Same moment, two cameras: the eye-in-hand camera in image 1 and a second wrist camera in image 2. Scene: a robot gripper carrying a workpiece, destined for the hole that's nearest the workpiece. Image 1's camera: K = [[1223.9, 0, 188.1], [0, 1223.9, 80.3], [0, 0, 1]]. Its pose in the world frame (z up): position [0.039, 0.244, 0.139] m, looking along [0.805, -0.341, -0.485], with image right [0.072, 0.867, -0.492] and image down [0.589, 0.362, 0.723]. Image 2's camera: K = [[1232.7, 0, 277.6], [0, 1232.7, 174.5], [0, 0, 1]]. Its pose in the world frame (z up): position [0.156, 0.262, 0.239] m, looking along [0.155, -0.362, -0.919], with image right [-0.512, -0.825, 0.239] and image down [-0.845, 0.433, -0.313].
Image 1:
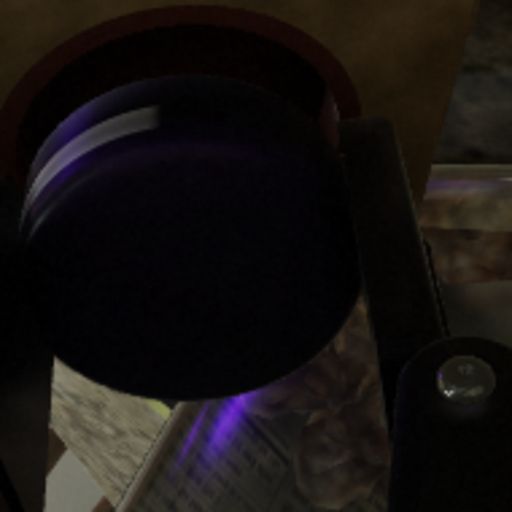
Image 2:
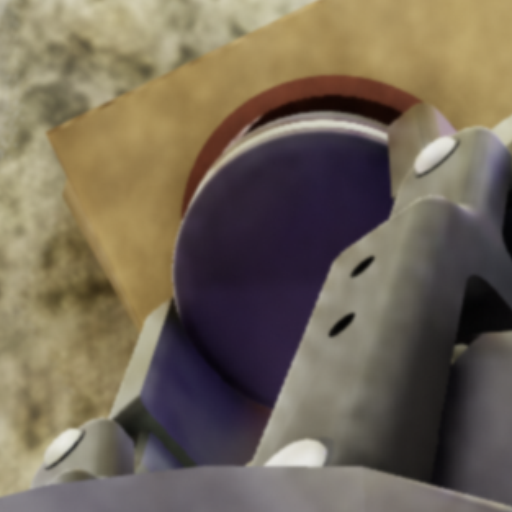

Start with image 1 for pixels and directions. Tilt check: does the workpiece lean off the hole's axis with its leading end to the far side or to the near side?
Far side
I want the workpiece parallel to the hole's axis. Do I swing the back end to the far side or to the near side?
Far side
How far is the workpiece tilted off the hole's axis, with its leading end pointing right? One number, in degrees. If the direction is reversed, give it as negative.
+4.2
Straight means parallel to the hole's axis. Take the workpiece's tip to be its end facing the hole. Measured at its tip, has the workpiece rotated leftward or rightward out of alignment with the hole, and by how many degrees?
Rightward, 4.2°
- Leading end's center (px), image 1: (186, 206)
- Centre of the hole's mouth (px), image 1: (179, 151)
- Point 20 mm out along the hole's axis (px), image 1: (198, 271)
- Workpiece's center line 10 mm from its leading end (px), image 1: (189, 261)
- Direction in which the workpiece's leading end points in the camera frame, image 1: [-0.03, -0.56, 0.83]
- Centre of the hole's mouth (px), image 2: (335, 235)
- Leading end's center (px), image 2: (325, 248)
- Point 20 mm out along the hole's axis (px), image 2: (312, 269)
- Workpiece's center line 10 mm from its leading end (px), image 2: (323, 271)
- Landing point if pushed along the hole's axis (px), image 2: (335, 233)
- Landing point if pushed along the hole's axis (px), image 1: (178, 153)
